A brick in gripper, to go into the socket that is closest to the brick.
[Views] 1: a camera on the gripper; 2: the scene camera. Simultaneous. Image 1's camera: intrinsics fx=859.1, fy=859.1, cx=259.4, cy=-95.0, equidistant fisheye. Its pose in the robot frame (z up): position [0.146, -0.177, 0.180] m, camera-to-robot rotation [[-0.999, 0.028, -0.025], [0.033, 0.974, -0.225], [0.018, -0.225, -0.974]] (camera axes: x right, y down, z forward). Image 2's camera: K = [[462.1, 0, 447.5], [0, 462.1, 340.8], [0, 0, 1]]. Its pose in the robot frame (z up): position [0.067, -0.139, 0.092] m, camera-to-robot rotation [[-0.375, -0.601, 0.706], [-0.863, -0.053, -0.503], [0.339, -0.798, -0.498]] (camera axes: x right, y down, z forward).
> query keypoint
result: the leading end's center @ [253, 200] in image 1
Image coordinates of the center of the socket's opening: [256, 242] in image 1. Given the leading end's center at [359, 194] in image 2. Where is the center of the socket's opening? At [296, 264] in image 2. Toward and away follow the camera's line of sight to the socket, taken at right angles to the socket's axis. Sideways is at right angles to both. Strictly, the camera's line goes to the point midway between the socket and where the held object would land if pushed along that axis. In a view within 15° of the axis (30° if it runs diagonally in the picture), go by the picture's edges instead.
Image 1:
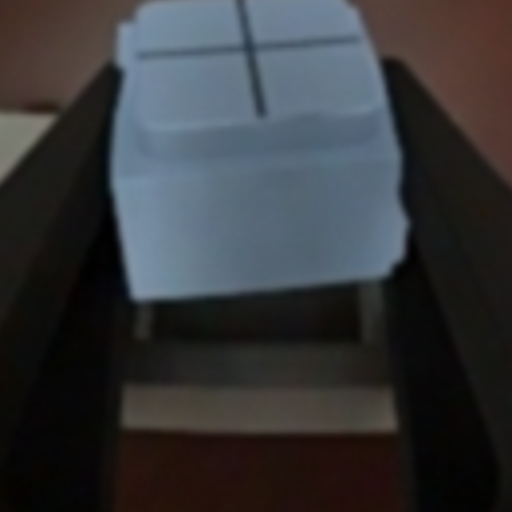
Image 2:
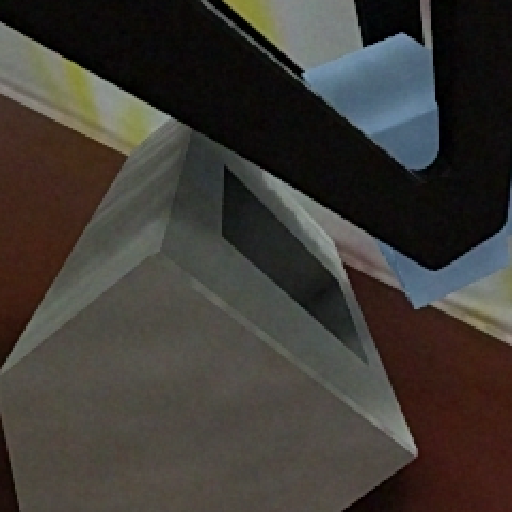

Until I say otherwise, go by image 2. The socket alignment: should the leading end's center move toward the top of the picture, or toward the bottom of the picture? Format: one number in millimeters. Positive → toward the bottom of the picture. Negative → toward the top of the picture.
2.7
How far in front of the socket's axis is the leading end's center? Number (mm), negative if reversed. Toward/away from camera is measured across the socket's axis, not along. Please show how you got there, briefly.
Image 2: leading end at [359, 194], socket at [296, 264]
Image 1: leading end at [253, 200], socket at [256, 242]
Let g be the gap along the axis, d the offset away from image 2's camera, and s the offset downward in image 2
s ≈ -2.7 mm
In image 2 it looks 16.0 mm out along the axis: 0.97 g + 0.23 d = 16.0
In image 1 it looks -0.2 mm across the axis (right is positive): -0.91 d + 0.42 s = -0.2
Solving: g = 16.7 mm, d = -1.0 mm
Answer: 1.0
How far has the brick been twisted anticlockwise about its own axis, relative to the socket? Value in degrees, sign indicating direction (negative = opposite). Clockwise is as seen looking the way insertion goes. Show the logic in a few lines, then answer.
Across its leading end, its midline runs from [320, 102] to [387, 262]
Matched to the socket, that would run from [318, 98] to [391, 268]
So it's rolled about 8° anticlockwise
Answer: 8
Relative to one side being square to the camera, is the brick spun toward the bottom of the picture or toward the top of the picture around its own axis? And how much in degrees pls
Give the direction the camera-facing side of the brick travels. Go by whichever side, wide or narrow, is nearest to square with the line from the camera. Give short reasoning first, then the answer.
Across its leading end, its midline runs from [320, 102] to [387, 262]
Square to the camera, that would run from [315, 99] to [397, 277]
So it's rolled about 29° toward the bottom of the picture
Answer: 29° down
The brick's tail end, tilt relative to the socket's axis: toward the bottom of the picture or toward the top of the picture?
down
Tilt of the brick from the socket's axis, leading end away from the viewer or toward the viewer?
toward
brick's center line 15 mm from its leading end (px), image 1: [251, 110]
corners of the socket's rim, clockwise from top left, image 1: [155, 151], [361, 153], [373, 342], [134, 338]
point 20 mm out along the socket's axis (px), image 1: [254, 168]
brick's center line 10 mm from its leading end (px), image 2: [411, 171]
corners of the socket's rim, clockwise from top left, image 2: [224, 163], [338, 280], [370, 368], [221, 236]
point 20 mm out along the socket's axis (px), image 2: [384, 195]
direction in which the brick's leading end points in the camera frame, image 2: [-0.89, 0.44, -0.11]
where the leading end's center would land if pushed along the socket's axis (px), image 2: [284, 253]
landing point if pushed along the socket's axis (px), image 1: [255, 259]
